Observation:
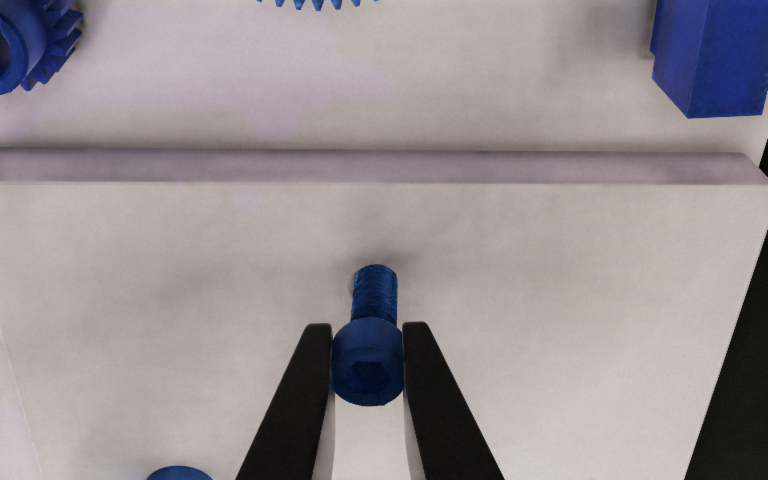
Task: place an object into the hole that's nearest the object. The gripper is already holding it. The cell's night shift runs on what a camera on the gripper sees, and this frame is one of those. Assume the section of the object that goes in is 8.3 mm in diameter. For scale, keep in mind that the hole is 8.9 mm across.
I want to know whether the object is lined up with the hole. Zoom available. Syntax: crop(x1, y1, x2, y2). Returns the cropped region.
crop(250, 170, 480, 400)
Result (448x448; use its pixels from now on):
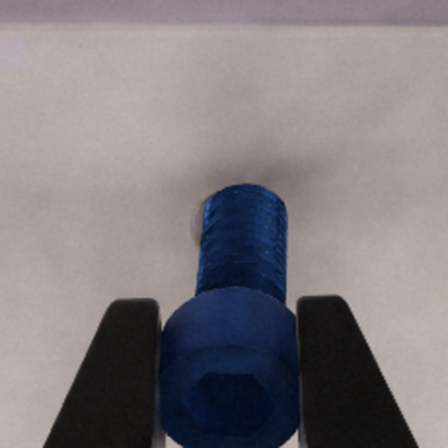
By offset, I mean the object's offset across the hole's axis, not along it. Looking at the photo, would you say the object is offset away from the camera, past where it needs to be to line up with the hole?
No
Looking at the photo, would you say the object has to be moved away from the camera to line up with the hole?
Yes
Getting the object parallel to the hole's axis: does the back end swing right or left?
right
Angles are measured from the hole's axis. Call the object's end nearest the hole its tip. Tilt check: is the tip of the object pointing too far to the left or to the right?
right
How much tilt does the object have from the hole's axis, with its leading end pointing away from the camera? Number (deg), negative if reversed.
2
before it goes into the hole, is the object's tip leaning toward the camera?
no
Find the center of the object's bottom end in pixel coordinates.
[245, 216]
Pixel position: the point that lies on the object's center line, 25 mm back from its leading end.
[232, 382]
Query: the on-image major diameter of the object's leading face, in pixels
85 px
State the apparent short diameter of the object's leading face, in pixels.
69 px
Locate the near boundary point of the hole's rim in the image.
[236, 188]
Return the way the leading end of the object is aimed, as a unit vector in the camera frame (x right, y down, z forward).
[0.04, -0.51, 0.86]
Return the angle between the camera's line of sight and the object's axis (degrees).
34 degrees
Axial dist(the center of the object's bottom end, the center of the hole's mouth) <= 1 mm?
no
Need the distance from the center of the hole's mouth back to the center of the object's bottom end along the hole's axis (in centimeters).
0.44 cm
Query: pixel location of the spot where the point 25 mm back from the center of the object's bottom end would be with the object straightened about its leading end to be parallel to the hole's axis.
[257, 388]
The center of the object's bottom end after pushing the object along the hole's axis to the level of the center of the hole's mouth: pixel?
[244, 190]
